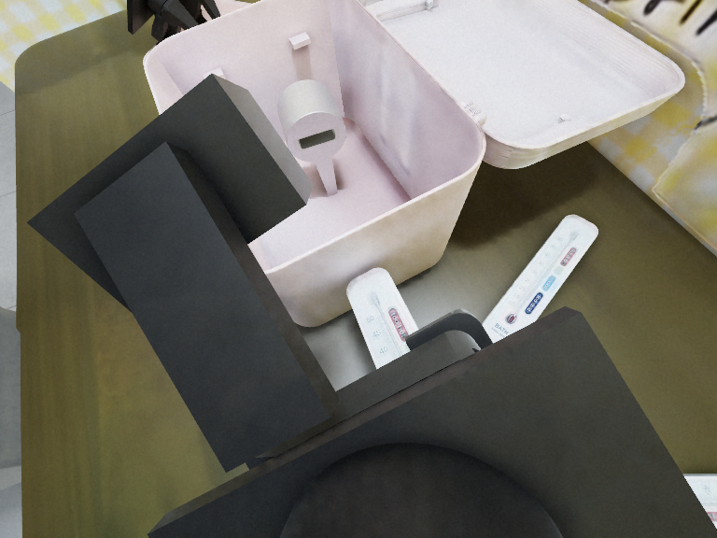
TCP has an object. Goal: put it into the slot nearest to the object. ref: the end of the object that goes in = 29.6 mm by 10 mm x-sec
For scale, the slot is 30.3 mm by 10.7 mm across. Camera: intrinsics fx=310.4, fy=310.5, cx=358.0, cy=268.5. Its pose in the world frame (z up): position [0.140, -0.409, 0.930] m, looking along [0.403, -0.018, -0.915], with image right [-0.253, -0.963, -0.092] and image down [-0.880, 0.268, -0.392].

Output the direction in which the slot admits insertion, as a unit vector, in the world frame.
[1.00, 0.05, 0.00]
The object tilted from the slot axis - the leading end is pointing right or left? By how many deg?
5° left
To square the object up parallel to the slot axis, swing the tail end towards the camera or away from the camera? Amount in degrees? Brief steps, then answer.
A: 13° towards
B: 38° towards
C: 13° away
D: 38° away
If it were straight, the object would be seen about 68° from end-on
It's seen about 55° from end-on
Its tail end leans 68 - 55 = 13° towards the camera, so its leading end points away from the camera
Final answer: C
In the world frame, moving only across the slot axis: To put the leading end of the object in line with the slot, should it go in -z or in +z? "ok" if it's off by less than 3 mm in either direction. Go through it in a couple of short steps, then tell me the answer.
Move right ≈ 0.1 mm, along [0.05, -1.00, 0.05]
Move away from the camera ≈ -1.6 mm, along [0.00, -0.05, -1.00]
z: 0.1 × 0.05 + -1.6 × -1.0 = 1.6 mm
Final answer: ok
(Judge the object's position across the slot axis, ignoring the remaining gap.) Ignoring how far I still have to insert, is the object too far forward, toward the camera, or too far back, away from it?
It's too far back.
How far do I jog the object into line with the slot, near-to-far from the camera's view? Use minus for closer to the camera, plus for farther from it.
-1.6 mm
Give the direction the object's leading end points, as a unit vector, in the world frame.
[0.97, 0.12, -0.23]
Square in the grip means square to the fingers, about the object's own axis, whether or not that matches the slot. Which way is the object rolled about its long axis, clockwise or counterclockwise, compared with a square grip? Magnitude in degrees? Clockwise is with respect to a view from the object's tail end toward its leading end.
5° clockwise
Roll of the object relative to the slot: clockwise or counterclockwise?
counterclockwise
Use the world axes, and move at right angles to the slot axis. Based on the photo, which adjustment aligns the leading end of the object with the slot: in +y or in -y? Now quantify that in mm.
0.0 mm
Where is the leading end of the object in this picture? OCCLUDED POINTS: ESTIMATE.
[365, 276]
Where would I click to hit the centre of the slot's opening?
[317, 139]
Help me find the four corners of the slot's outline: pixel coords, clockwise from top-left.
[297, 139], [333, 128], [336, 138], [301, 149]
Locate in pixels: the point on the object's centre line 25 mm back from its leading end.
[379, 307]
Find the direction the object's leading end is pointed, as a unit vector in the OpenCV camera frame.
[-0.33, -0.73, 0.60]
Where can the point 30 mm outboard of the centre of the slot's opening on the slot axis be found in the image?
[326, 166]
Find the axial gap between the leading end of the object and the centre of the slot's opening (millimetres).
126.2
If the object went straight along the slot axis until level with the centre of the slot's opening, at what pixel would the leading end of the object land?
[317, 140]
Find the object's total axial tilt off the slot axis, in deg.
14
